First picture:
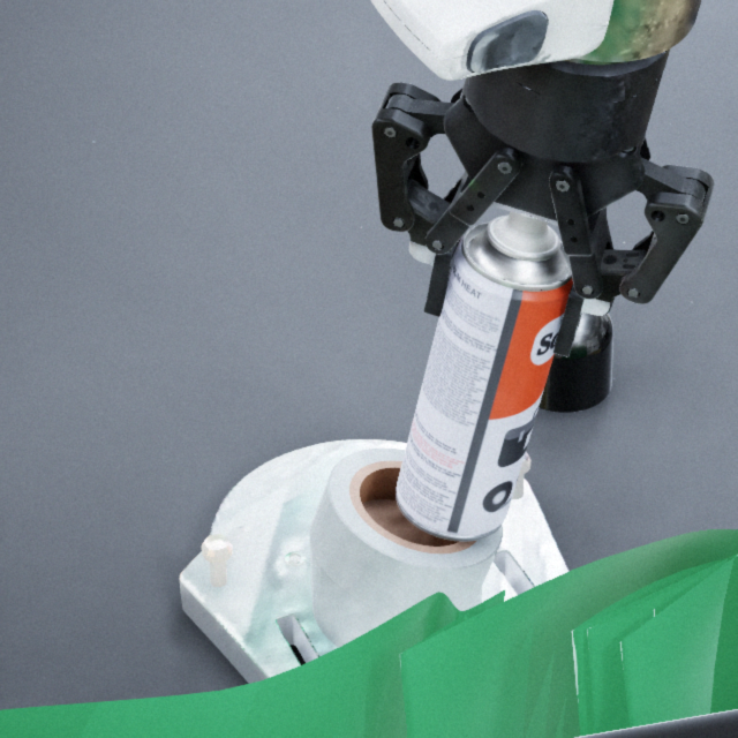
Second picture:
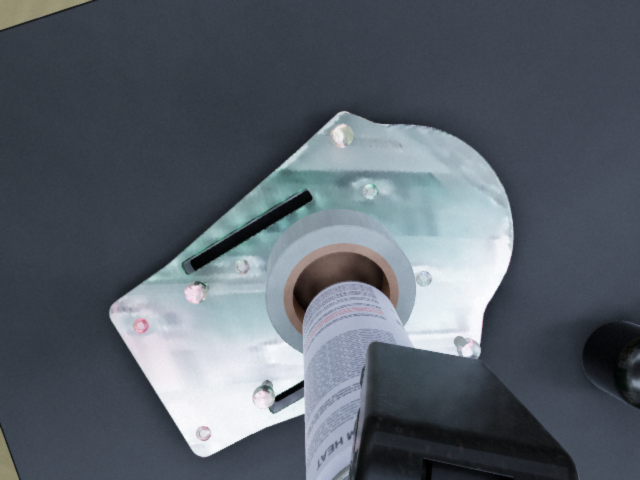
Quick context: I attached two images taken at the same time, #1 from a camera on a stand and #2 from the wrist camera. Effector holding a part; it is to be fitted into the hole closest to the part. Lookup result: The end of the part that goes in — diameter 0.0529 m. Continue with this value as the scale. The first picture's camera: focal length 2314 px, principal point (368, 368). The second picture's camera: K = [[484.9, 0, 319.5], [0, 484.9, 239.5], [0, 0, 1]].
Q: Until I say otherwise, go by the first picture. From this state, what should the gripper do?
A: Swing the part's back end 6° right and 3° away from the camera, pivoting on its leading end. Move the part 14.3 mm left and 6.5 mm towards the camera. Then push it straight in.
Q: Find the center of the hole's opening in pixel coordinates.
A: (416, 506)
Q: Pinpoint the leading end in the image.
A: (450, 505)
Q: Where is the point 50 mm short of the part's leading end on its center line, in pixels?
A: (473, 421)
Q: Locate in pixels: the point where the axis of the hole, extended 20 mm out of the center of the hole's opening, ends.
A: (429, 473)
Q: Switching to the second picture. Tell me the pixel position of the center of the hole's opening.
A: (341, 297)
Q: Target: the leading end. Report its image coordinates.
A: (349, 323)
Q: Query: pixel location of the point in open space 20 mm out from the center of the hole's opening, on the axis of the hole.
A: (346, 314)
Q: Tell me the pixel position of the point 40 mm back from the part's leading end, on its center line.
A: (357, 357)
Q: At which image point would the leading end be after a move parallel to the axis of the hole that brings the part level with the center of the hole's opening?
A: (348, 320)
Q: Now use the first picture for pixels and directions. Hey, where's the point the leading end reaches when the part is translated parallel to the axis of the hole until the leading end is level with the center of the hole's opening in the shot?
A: (447, 510)
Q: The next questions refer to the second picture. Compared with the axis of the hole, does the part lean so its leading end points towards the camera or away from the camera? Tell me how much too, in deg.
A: away, 7°
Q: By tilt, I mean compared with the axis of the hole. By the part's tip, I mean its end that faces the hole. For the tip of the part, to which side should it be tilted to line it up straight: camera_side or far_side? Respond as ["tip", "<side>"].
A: ["tip", "camera_side"]
